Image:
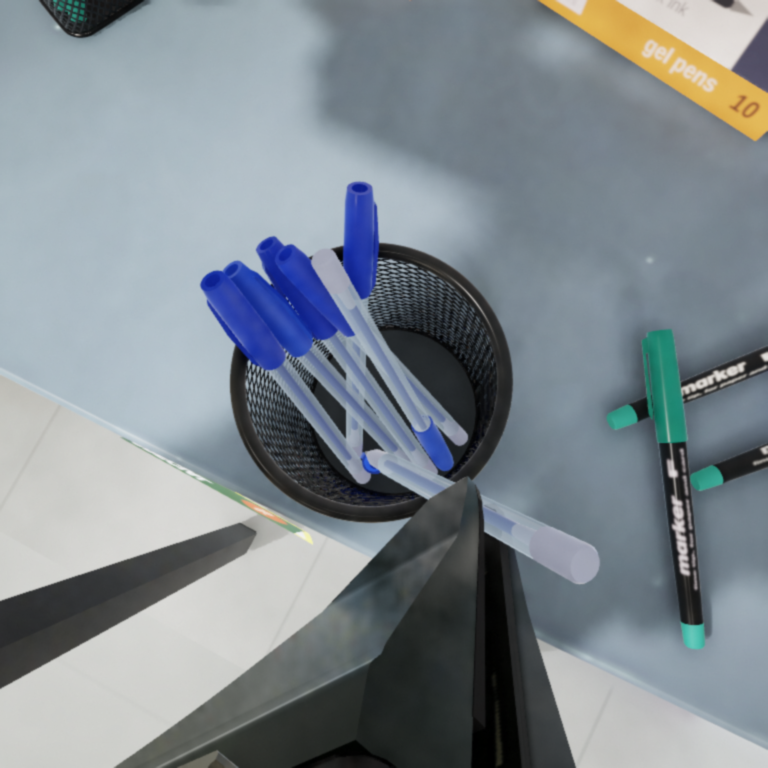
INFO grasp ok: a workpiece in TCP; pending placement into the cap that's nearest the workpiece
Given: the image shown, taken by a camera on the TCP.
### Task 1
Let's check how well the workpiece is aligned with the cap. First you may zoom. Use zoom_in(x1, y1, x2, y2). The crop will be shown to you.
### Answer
zoom_in(300, 400, 400, 500)
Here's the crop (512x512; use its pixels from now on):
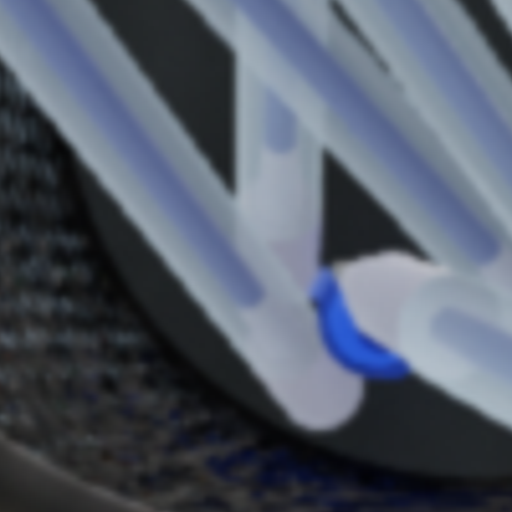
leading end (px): [334, 268]
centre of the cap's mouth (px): [376, 318]
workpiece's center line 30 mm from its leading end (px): [477, 341]
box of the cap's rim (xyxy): [329, 270, 424, 366]
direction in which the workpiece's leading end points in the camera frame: [-0.34, -0.05, 0.94]

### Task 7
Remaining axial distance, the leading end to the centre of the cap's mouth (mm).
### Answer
Can't tell exactly when looking along the axis: roughly 2 to 27 mm. A look from the side would help.
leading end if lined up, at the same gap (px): [371, 315]

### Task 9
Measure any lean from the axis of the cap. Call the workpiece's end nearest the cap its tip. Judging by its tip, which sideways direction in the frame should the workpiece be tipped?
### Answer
Right

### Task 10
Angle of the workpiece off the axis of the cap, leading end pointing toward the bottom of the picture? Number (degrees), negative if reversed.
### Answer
-11

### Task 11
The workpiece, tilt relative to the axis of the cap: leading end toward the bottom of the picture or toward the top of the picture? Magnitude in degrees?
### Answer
up, 11°

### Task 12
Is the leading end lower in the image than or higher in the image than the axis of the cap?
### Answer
higher
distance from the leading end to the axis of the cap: 4 mm
